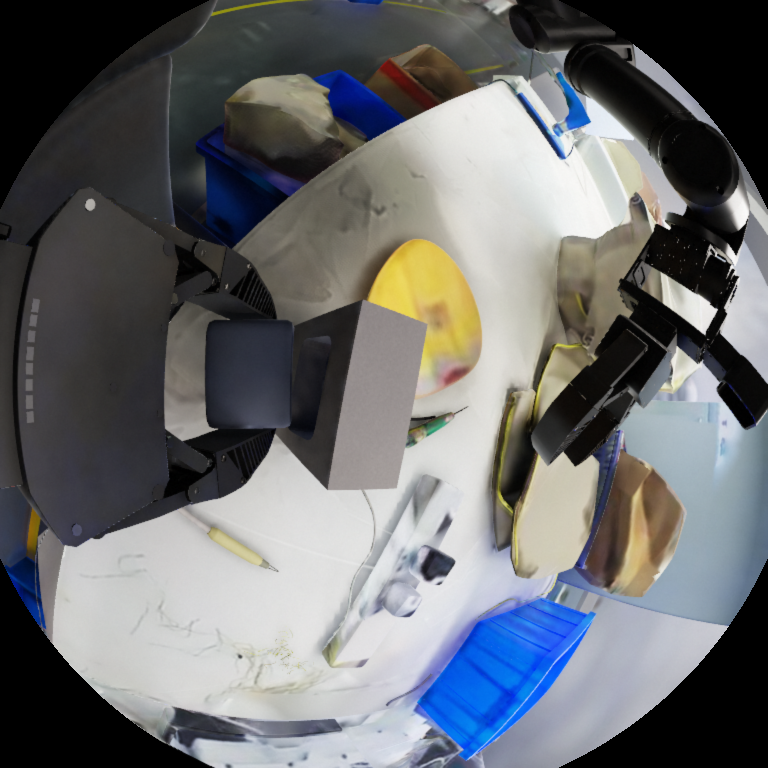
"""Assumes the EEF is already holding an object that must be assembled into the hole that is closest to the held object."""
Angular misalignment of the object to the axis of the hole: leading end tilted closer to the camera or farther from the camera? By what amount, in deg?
Closer, 12°

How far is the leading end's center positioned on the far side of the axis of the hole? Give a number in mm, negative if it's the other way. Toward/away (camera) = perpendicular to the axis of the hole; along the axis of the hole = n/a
-0.2

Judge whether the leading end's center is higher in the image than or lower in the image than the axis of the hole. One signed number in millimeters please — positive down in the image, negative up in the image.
-5.5

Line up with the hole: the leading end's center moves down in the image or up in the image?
Down

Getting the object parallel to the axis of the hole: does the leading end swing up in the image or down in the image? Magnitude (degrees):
Down, 9°

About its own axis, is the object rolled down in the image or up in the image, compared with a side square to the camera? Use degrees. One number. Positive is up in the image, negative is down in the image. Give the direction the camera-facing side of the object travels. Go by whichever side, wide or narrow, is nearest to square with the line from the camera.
-3

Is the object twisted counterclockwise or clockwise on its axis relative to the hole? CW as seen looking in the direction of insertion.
Clockwise
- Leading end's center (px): x=290, y=374
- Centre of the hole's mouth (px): x=306, y=386
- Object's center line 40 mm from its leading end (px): x=226, y=373
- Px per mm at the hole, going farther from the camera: 0.5
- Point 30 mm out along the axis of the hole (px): x=260, y=378
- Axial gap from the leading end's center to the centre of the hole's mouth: 11.8 mm
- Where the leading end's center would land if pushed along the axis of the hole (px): x=307, y=377
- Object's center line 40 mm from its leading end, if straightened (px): x=227, y=361
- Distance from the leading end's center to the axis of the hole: 5.6 mm
